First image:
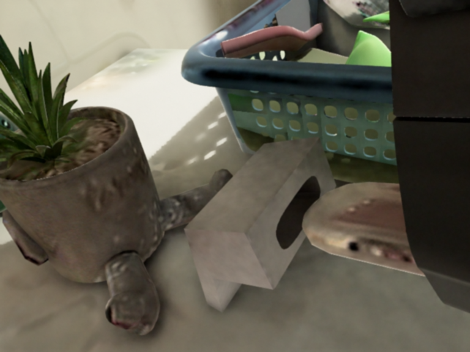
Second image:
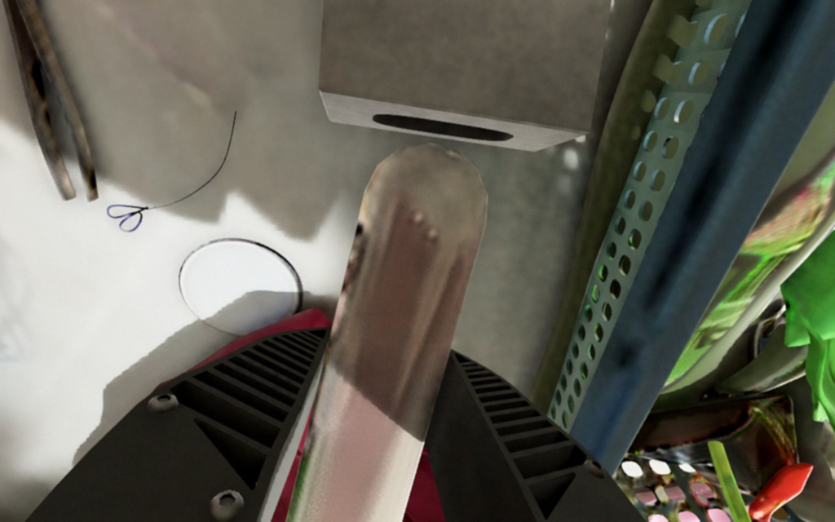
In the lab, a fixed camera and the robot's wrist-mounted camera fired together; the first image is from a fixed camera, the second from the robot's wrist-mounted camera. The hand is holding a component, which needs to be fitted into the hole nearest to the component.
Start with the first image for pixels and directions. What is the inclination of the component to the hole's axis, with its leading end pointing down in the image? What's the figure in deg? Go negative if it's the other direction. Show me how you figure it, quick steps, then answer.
Leading end at (311, 210)
30 mm back along its center line: (390, 221)
If it were straight, that would be at (395, 211)
The difference has a component of 10.1 px down in the image
At about 3.18 px/mm, that's 10.1 / 3.18 = 3.2 mm
Its tail end leans asin(3.2 / 30) = 6° that way, so its leading end points up in the image
Final answer: -6
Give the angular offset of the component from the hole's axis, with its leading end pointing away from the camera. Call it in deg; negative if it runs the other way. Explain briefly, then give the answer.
If it were straight, the component would be seen about 61° from end-on
It's seen about 55° from end-on
Its tail end leans 61 - 55 = 6° closer to the camera, so its leading end points farther from the camera
Final answer: 6
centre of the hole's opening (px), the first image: (300, 210)
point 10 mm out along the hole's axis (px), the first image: (324, 210)
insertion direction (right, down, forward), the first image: [-0.75, 0.05, 0.66]
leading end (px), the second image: (442, 147)
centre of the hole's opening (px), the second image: (443, 128)
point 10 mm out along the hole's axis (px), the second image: (439, 168)
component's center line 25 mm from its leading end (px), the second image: (418, 239)
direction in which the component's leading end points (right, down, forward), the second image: [0.25, -0.96, -0.12]
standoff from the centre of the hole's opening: 4.7 mm
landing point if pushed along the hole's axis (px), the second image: (444, 128)
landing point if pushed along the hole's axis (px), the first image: (300, 209)
